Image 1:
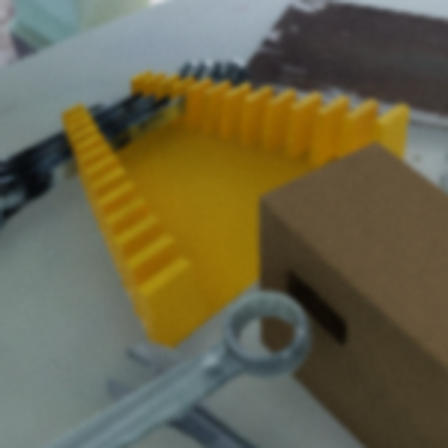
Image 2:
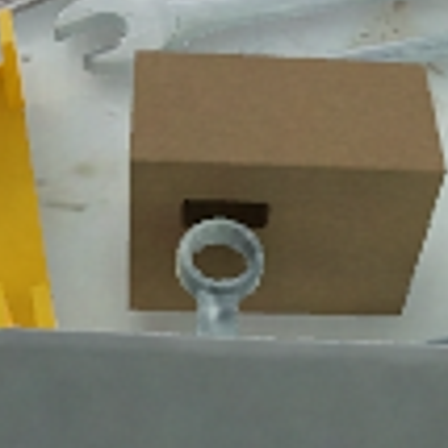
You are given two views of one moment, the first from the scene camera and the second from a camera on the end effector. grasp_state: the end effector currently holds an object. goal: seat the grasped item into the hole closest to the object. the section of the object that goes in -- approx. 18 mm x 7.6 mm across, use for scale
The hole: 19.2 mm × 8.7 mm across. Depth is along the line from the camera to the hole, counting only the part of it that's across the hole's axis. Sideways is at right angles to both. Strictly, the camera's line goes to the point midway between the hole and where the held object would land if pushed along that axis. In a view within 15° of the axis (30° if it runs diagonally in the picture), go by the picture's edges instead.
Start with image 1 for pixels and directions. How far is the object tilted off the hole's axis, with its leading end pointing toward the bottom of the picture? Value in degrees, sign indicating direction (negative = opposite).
-1.5
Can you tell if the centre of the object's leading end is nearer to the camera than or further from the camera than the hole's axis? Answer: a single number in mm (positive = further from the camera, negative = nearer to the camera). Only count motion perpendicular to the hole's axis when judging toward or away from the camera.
0.5
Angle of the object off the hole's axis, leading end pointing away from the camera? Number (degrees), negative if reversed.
-8.5
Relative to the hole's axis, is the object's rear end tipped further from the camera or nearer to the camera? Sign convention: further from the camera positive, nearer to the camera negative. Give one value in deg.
8.5
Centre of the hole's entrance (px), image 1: (315, 307)
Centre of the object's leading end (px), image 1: (302, 312)
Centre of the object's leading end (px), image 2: (221, 225)
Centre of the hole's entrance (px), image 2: (224, 214)
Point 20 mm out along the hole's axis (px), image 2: (226, 288)
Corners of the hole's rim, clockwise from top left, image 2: (180, 199), (271, 202), (267, 229), (178, 226)
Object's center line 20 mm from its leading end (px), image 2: (217, 307)
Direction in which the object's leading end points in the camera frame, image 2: [0.03, -0.86, 0.51]
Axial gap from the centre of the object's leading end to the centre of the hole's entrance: 3.1 mm
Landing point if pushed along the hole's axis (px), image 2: (221, 214)
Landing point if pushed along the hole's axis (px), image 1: (313, 305)
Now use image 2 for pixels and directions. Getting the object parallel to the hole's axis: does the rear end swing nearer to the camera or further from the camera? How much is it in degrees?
Nearer, 7.8 degrees
